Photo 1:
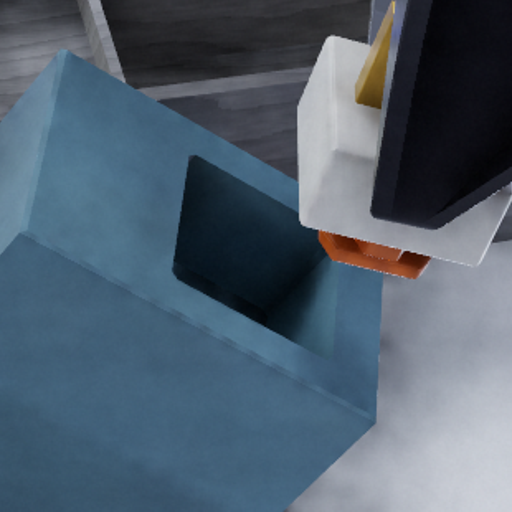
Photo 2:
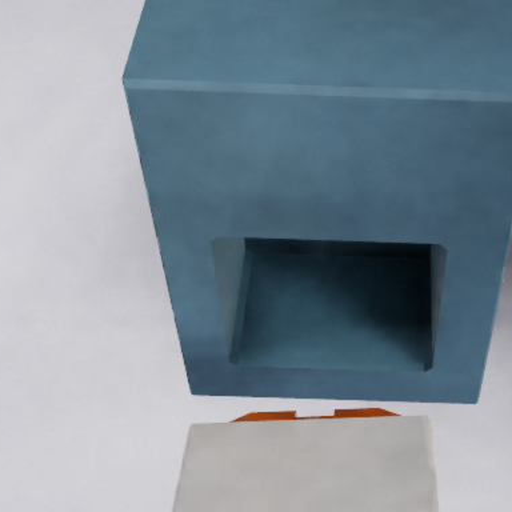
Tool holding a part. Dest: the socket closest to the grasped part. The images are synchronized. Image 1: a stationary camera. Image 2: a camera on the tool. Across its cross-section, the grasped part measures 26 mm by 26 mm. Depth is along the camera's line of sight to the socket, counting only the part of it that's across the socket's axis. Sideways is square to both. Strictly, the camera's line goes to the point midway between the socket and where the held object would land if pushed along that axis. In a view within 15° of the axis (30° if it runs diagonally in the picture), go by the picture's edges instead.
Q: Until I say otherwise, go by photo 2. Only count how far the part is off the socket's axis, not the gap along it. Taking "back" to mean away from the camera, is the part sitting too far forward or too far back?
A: too far back
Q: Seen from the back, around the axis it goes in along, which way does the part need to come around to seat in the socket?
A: Clockwise
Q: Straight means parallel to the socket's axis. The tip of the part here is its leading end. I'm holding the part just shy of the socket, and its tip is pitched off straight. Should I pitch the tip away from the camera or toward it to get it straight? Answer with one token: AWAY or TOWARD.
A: TOWARD
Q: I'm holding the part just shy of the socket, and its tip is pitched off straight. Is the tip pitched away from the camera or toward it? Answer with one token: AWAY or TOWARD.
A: AWAY
